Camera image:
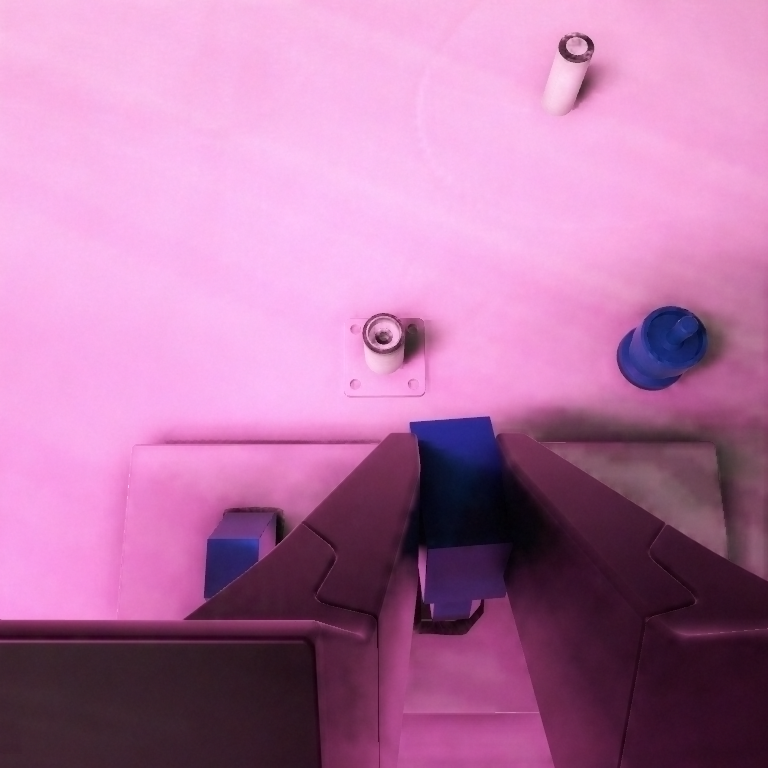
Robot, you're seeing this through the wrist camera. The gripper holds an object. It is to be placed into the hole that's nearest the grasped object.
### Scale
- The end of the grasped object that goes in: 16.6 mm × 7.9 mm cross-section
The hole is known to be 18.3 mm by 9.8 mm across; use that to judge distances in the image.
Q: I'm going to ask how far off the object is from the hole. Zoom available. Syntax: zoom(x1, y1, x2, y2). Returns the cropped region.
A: zoom(300, 430, 550, 680)
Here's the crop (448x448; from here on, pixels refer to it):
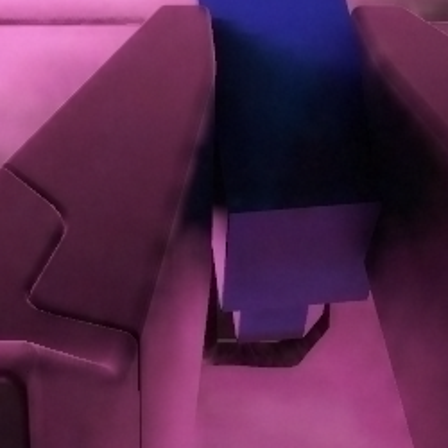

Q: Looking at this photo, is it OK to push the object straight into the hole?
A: No. Tilt the object's tail end 27° toward the bottom of the picture, pivoting on its leading end. Twist it 5° clockwise, as seen from its tail end. Move the object 0.8 mm to the right. Then guide it straight in.

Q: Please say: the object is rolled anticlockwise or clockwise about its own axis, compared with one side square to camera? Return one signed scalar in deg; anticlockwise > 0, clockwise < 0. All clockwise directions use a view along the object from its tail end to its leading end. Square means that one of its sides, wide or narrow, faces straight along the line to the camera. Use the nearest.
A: 15

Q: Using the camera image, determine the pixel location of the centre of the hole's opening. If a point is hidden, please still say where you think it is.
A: (261, 252)

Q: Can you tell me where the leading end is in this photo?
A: (268, 253)

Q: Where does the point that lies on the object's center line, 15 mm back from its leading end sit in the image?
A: (278, 166)

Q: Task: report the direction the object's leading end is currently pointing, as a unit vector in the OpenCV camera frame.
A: [0.01, 0.67, 0.74]

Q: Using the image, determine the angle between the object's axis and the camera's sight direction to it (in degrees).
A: 28

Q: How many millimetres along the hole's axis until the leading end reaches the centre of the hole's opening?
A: Can't tell exactly when looking along the axis: roughly 9 to 25 mm. A side view would help.

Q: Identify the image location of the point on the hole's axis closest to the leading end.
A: (276, 248)

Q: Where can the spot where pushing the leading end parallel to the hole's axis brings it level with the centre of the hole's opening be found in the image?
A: (254, 256)
